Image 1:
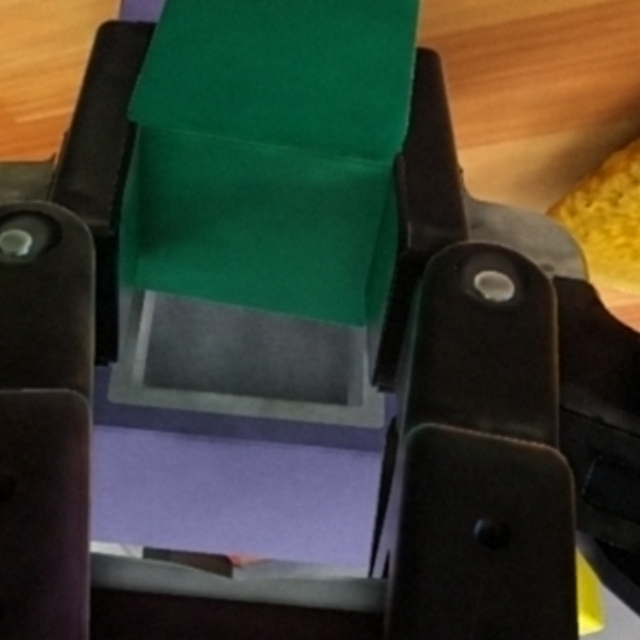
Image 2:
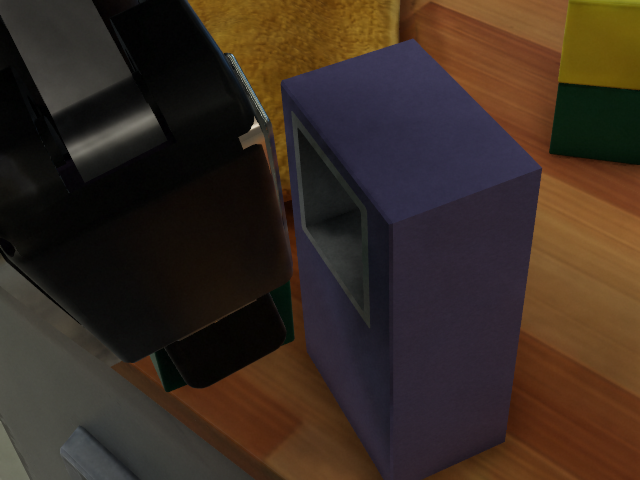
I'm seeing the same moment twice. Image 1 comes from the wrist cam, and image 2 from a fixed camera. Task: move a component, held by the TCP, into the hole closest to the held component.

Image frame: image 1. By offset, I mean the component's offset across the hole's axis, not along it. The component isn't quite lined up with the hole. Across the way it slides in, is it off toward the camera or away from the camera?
away
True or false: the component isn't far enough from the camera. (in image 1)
False
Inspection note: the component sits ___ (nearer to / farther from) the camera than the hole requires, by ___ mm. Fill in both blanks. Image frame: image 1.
Farther from, 1.8 mm
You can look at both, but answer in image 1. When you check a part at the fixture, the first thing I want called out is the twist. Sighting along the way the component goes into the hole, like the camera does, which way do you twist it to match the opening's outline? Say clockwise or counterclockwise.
counterclockwise
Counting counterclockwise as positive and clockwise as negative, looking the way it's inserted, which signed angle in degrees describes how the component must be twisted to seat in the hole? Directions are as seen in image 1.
6°
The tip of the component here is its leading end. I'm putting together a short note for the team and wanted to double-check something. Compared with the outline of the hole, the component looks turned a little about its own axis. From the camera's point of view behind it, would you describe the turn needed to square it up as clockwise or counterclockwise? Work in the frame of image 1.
Counterclockwise
